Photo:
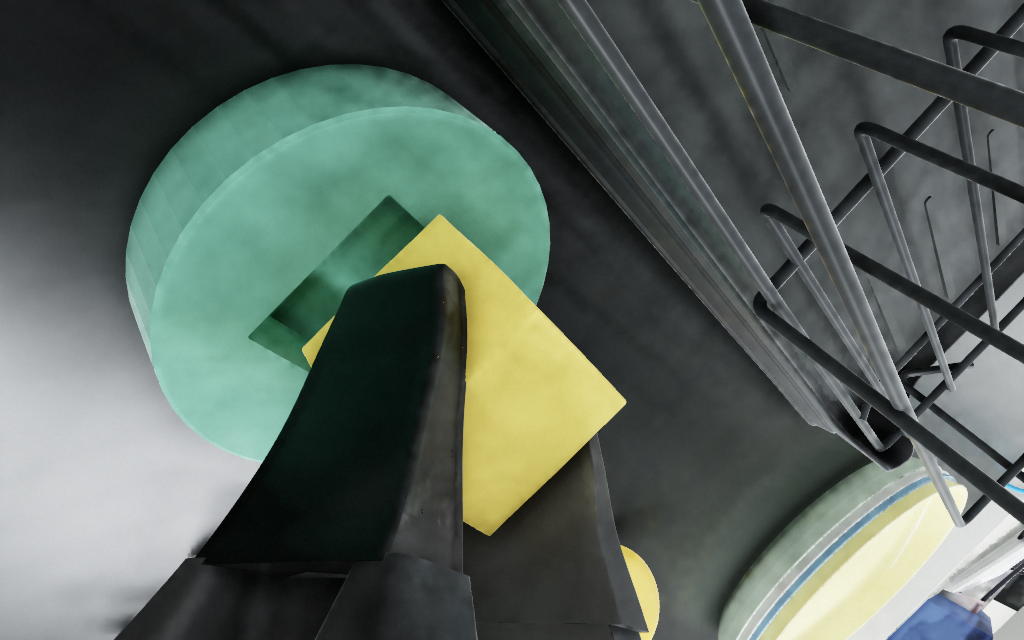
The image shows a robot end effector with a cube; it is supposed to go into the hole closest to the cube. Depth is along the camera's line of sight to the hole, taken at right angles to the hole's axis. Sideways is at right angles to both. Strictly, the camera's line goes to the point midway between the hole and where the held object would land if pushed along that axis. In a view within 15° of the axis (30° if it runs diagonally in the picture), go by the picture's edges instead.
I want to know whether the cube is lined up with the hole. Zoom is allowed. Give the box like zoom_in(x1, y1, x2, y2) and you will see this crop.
zoom_in(120, 20, 680, 580)
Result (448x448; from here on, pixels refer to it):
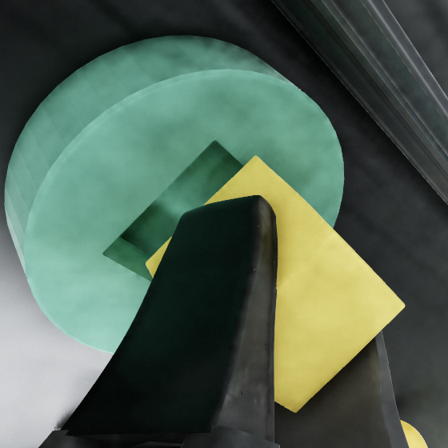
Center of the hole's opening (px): (206, 232)
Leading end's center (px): (242, 244)
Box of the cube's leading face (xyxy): [143, 152, 327, 321]
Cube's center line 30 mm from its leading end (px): (304, 320)
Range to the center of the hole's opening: 15.0 cm
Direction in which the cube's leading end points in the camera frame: [-0.51, -0.52, 0.68]
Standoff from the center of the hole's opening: 8 mm
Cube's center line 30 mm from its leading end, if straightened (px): (307, 325)
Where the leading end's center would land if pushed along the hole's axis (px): (229, 227)
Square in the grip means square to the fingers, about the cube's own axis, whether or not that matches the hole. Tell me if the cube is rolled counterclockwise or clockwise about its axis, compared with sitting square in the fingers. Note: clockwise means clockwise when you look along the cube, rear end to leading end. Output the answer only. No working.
Clockwise
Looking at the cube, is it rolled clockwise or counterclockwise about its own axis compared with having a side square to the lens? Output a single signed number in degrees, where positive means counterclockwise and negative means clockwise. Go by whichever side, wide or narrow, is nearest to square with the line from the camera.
8
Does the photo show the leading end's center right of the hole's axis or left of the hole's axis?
Right
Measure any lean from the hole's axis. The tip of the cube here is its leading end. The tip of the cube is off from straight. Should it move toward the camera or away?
toward
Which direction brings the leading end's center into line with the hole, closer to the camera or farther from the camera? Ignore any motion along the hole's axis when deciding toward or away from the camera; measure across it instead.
Closer
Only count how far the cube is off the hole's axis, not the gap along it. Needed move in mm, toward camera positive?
3 mm
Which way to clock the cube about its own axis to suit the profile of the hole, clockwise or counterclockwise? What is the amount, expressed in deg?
Counterclockwise, 1°
